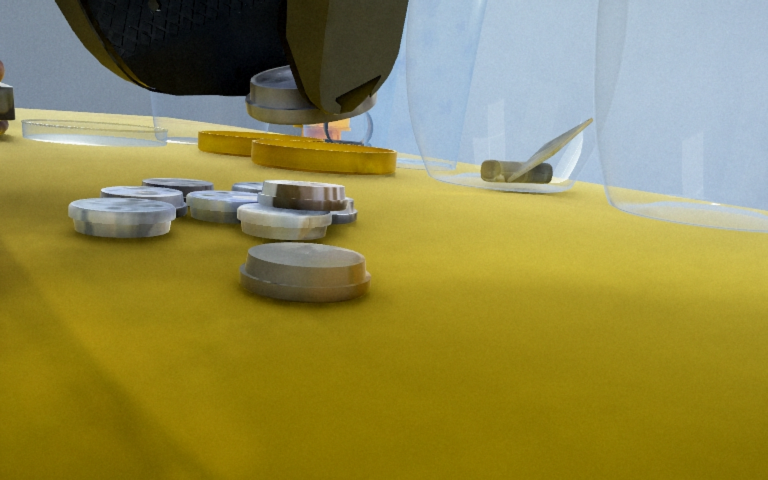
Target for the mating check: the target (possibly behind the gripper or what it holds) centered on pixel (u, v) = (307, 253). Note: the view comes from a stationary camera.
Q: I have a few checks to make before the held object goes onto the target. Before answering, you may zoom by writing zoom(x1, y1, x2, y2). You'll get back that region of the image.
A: zoom(220, 80, 470, 330)
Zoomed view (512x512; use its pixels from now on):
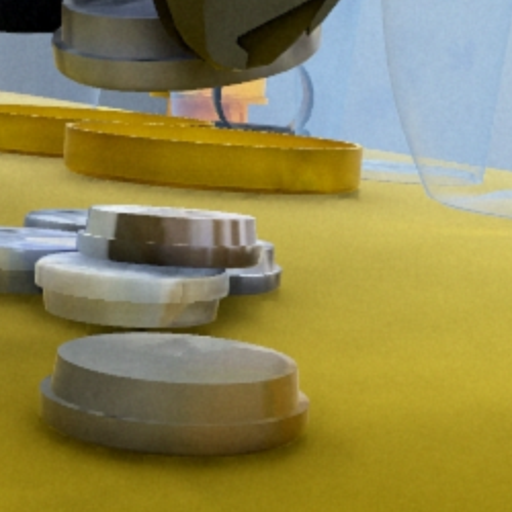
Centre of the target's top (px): [178, 355]
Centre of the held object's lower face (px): [190, 55]
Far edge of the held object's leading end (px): [187, 24]
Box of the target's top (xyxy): [56, 332, 298, 382]
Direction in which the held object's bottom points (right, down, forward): [0.06, 0.90, 0.42]
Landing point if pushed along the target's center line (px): [172, 341]
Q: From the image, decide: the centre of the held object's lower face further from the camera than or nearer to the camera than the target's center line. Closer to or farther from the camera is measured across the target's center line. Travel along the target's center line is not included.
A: Further
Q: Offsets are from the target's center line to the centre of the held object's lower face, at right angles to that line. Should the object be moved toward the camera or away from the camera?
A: toward the camera
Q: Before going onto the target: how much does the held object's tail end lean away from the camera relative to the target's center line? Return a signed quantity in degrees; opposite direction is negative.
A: -15
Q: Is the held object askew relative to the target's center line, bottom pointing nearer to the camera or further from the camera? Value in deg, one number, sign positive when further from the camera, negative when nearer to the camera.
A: 15
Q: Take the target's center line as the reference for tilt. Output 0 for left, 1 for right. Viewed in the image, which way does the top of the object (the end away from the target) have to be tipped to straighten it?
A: 1
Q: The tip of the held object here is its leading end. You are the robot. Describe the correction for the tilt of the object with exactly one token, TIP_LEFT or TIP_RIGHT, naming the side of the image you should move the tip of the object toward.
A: TIP_LEFT
